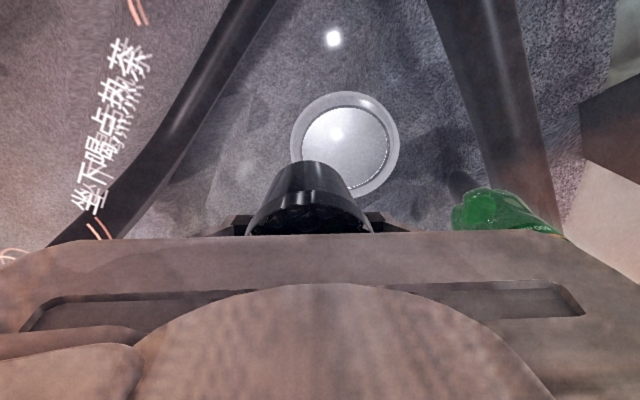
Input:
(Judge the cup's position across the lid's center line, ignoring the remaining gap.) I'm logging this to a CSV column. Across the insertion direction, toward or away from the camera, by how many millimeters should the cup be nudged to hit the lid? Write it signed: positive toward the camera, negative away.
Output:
24.9

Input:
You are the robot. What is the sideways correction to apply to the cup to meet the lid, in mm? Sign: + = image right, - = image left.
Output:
+26.9 mm

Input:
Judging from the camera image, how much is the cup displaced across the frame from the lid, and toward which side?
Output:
26.9 mm toward the left

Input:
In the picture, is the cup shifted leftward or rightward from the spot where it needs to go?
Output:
It's shifted leftward.
